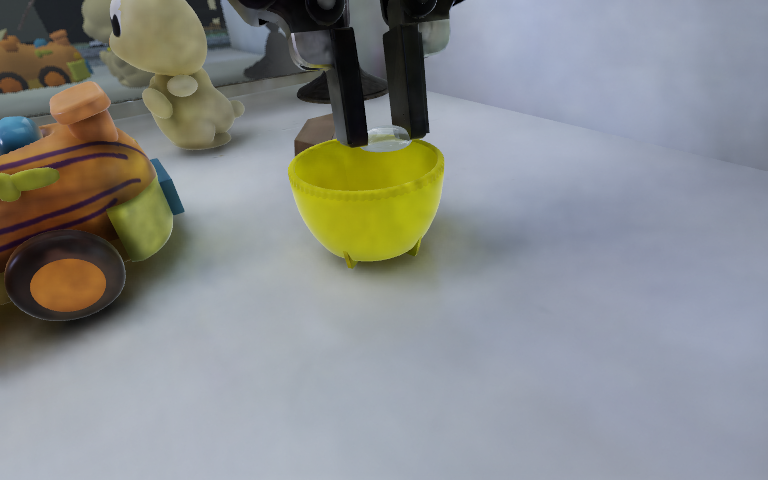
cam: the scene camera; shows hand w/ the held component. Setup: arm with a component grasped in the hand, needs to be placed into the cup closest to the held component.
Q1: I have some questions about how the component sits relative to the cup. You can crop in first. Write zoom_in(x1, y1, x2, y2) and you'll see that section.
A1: zoom_in(210, 10, 520, 320)
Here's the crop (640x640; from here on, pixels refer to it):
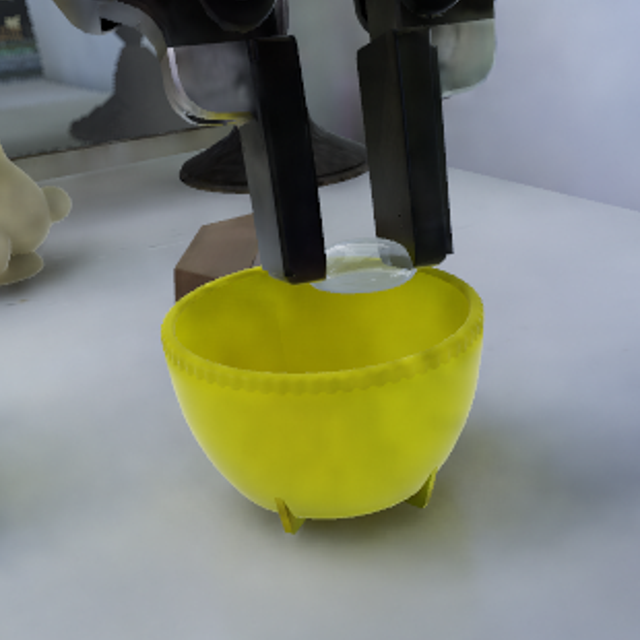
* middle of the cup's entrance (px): (321, 307)
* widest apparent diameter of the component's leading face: 108 px
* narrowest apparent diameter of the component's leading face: 26 px
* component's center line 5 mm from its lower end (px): (360, 254)
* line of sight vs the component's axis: 76°
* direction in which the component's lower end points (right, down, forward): [0.08, 0.89, 0.45]
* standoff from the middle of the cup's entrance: 3.6 mm
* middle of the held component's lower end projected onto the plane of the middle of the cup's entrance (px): (363, 301)

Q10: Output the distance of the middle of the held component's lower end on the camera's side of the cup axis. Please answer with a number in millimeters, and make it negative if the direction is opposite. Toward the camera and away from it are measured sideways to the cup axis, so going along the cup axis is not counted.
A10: -1.4

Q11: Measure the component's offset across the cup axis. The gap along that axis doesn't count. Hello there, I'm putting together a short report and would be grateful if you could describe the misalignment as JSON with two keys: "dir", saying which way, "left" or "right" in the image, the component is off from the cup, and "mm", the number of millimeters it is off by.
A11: {"dir": "right", "mm": 7.7}

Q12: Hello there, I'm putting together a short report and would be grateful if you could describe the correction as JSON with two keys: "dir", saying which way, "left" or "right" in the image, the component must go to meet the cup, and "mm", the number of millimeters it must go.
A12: {"dir": "left", "mm": 7.7}

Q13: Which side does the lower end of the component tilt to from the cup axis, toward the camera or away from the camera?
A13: toward

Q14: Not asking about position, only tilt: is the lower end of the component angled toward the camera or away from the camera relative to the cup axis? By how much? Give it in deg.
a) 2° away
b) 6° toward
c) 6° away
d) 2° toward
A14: b
